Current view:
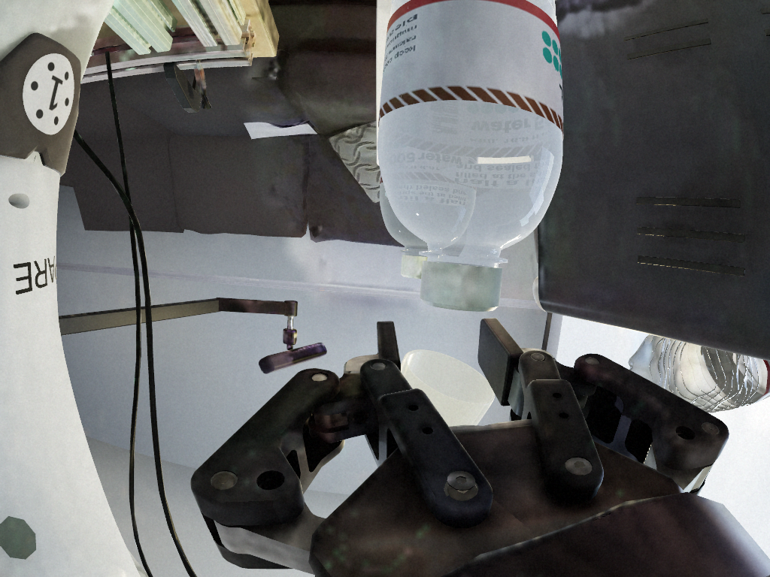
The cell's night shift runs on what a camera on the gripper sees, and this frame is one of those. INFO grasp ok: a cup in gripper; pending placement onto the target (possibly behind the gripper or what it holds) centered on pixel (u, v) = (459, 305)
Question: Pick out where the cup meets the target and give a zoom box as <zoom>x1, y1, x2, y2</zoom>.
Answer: <zoom>370, 270, 550, 450</zoom>
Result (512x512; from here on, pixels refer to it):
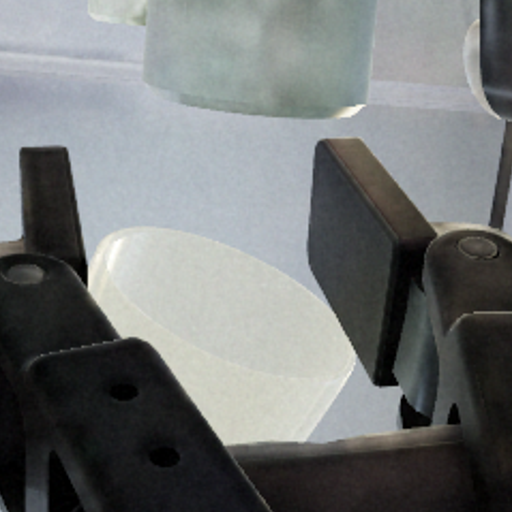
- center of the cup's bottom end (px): (229, 298)
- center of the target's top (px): (254, 101)
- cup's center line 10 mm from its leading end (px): (200, 356)
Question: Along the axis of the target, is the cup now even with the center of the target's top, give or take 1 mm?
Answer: no
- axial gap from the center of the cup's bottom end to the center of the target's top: 29.4 mm
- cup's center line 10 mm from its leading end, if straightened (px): (221, 365)
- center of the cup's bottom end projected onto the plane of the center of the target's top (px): (253, 87)
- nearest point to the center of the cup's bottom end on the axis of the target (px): (227, 335)
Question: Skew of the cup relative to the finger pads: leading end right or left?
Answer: right
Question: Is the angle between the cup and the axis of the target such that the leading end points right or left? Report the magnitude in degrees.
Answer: 18° right
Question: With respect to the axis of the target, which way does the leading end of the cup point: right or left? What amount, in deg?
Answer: 18° right
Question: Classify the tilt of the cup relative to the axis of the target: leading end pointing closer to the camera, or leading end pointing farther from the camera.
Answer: closer
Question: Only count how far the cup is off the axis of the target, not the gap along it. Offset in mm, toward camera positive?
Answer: -15.8 mm
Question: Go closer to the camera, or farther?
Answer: Closer.
